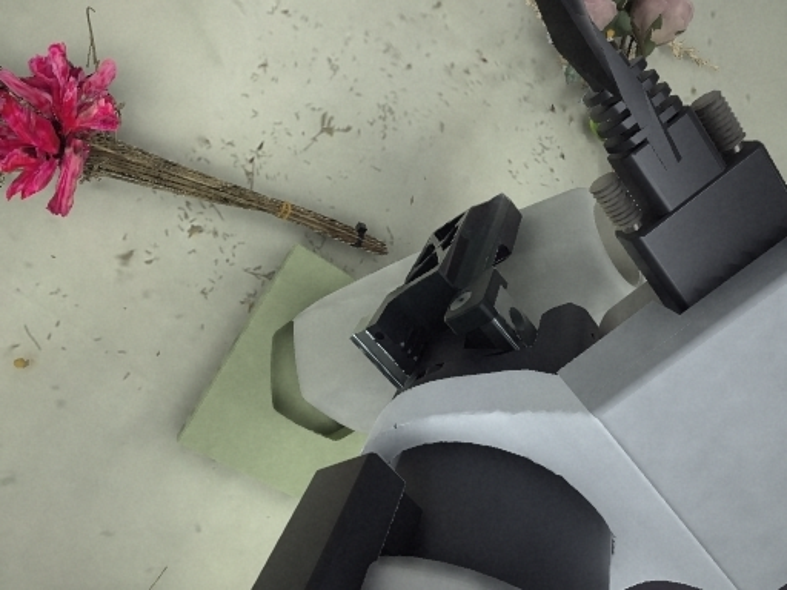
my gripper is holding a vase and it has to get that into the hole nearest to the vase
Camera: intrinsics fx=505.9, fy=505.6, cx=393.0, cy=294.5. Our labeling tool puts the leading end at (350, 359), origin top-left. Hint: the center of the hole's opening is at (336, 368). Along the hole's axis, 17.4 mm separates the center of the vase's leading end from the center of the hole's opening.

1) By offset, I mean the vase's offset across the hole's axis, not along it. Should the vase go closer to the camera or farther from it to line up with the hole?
Closer
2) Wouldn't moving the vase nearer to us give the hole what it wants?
Yes
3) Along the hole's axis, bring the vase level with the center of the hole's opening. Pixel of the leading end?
(340, 359)
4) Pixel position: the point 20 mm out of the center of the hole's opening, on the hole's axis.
(346, 369)
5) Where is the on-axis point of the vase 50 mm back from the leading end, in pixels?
(419, 329)
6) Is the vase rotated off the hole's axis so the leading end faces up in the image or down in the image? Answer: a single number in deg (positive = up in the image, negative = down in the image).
-17
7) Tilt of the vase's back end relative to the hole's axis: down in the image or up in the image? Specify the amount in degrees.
Up, 17°
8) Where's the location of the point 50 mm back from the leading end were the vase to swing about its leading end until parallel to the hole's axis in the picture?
(386, 360)
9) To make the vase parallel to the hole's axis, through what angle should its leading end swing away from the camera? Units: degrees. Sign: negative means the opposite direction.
21
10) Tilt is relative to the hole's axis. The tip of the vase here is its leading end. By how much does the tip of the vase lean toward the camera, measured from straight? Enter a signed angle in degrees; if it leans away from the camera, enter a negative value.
21°
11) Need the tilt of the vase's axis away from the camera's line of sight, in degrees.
42°
